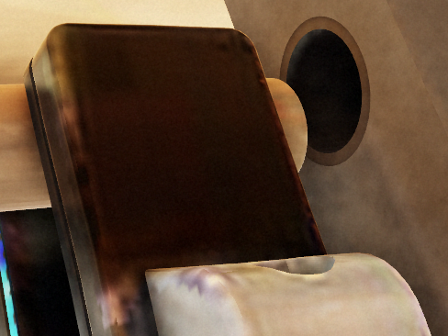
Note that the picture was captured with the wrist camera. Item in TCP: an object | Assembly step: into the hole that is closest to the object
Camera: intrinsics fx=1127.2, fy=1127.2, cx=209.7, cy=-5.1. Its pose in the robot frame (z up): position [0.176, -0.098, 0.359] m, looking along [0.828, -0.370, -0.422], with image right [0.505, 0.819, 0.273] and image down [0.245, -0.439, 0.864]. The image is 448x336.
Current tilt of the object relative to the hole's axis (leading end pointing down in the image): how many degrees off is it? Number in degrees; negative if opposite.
1.9
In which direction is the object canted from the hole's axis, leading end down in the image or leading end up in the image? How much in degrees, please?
1.9 degrees down
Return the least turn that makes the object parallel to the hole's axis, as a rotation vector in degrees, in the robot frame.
[-1, 1, 1]
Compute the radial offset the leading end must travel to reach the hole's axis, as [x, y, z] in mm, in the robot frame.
[-3.1, 5.2, -1.8]
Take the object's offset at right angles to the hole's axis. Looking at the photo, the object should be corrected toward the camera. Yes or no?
Yes
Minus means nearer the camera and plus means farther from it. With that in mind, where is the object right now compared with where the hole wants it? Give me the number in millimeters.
+5 mm
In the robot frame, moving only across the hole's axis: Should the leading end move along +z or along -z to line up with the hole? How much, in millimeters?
2 mm -z
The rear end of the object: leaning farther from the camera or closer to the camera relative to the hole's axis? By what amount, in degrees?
0.4 degrees closer
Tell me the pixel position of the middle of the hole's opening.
[322, 90]
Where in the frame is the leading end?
[278, 132]
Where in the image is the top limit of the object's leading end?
[275, 77]
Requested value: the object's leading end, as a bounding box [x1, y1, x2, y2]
[248, 78, 311, 186]
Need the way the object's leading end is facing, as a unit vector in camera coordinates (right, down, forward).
[0.85, 0.02, 0.53]
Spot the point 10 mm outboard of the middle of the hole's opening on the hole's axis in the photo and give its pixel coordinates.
[242, 96]
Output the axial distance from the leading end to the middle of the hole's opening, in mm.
3
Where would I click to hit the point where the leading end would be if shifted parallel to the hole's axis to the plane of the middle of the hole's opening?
[298, 130]
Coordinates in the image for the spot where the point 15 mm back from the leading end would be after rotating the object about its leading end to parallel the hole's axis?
[155, 143]
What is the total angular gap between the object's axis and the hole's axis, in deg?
2.0
